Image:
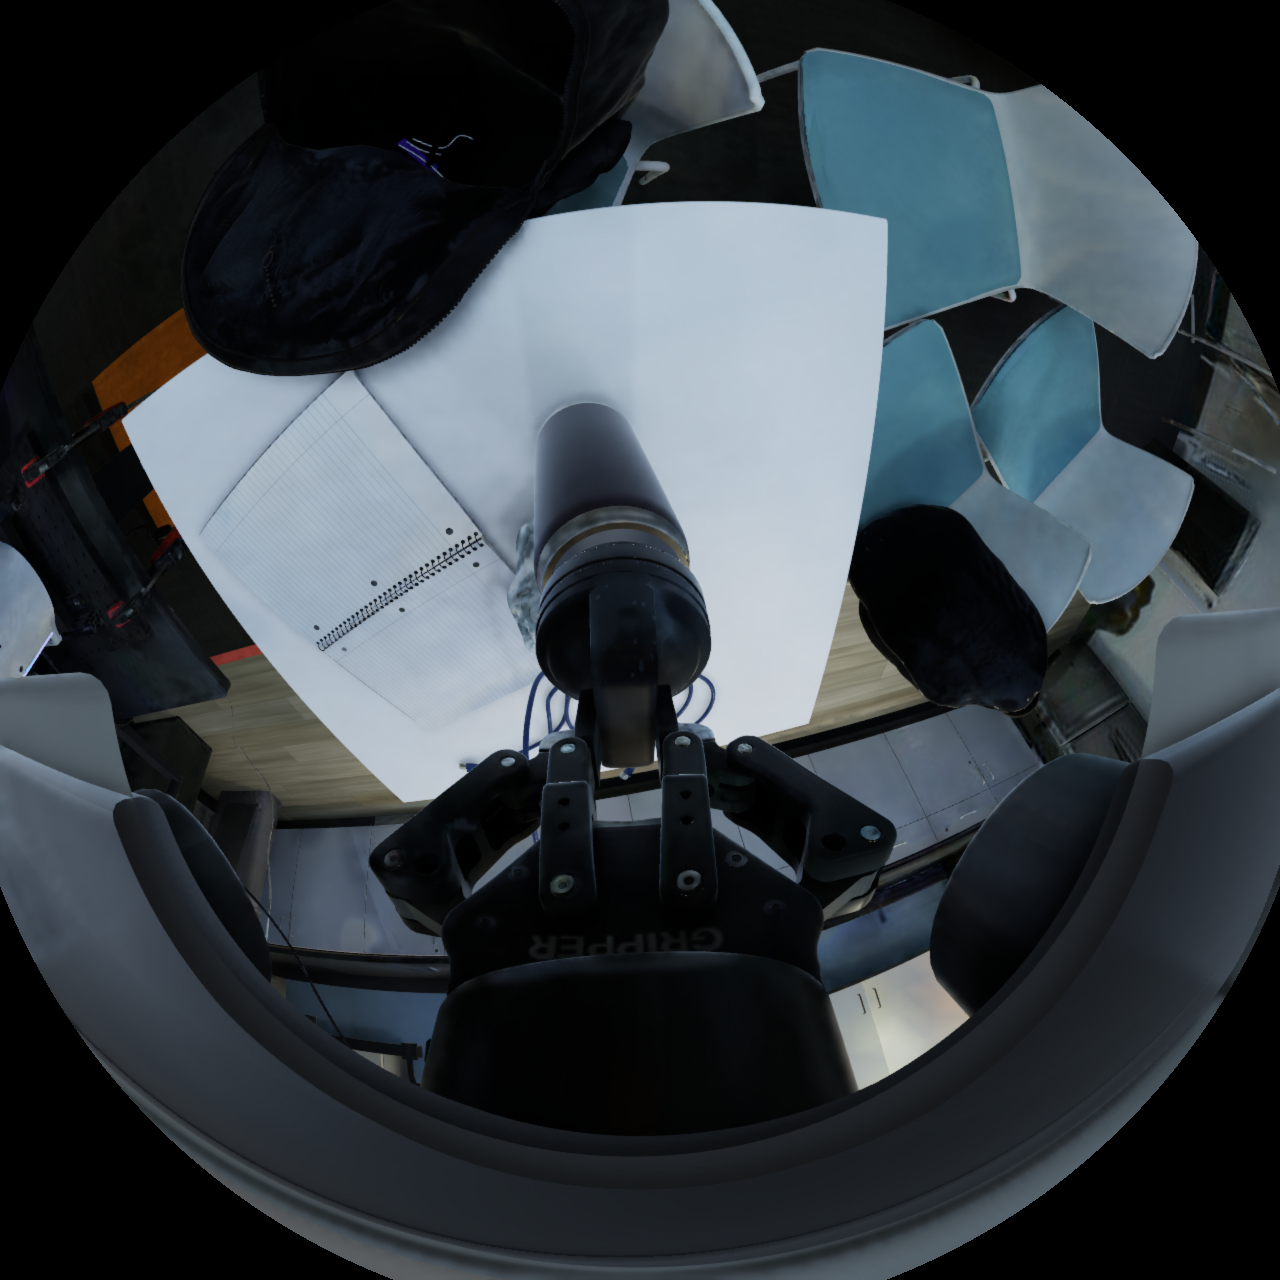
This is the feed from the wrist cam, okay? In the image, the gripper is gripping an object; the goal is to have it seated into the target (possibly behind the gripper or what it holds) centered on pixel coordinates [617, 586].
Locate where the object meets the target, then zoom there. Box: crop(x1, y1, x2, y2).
crop(380, 460, 740, 820)
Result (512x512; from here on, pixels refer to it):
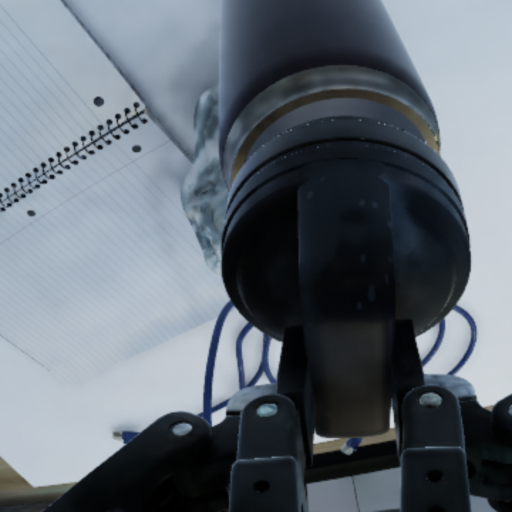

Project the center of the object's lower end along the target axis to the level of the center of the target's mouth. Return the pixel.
(336, 169)

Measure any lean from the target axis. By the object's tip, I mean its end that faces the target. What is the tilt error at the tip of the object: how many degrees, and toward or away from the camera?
2° away from the camera

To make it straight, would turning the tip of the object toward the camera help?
Yes

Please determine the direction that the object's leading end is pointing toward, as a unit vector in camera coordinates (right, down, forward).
[-0.05, -0.70, 0.72]

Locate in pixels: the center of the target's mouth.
(337, 180)

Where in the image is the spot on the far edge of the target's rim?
(353, 247)

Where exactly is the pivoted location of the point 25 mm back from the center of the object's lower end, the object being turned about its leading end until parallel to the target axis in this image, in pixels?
(355, 253)

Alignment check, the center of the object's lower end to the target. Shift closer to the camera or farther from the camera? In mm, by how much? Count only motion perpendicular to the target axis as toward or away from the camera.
5.2 mm farther

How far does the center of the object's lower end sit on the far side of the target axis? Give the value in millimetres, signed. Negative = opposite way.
-5.2

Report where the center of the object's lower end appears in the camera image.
(344, 202)

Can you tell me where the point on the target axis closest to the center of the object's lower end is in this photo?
(345, 214)

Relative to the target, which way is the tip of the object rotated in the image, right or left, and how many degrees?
Right, 7 degrees

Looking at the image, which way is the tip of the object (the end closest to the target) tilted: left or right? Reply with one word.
right

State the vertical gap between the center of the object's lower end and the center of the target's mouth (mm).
18.9

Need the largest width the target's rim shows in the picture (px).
192

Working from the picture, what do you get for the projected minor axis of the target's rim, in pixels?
150

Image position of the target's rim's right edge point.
(431, 159)
